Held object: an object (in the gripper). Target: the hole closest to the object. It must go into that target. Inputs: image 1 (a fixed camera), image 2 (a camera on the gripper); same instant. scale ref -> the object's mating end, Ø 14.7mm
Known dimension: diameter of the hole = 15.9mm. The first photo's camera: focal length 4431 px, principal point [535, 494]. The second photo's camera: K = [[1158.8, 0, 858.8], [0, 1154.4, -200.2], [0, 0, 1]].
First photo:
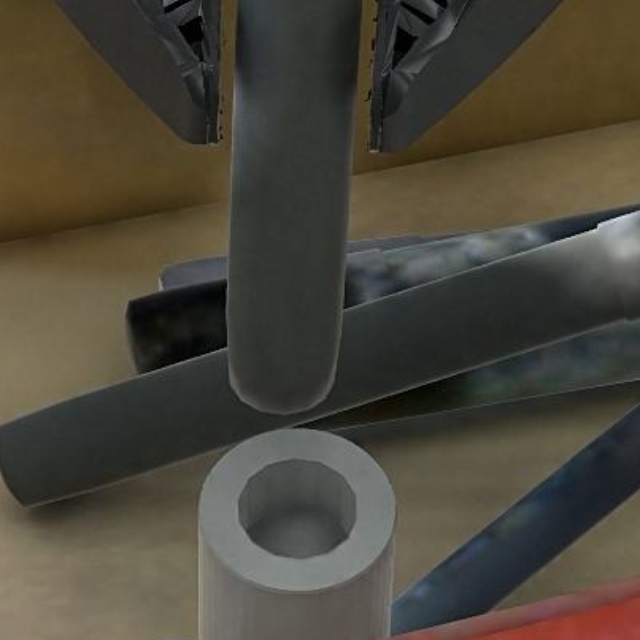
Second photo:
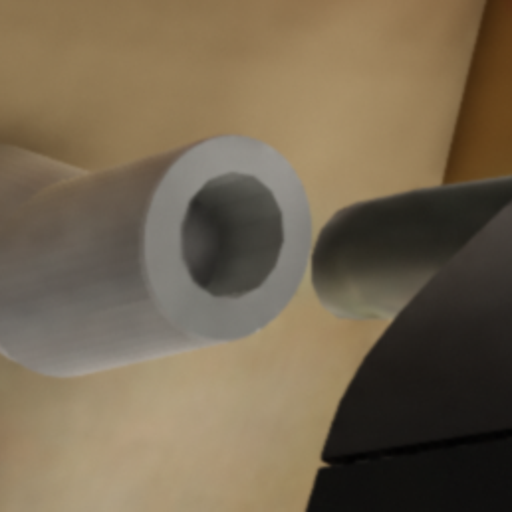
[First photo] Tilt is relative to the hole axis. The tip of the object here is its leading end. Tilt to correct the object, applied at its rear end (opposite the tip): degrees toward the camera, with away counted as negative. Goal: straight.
6°
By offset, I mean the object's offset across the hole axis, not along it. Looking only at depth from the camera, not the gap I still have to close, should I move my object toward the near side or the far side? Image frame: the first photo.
Toward the near side.
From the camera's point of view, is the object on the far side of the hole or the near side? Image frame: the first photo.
The far side
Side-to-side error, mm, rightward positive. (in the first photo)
-2.6 mm
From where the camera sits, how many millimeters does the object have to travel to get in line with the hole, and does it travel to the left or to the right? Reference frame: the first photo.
2.6 mm, to the right
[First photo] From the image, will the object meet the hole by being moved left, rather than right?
No
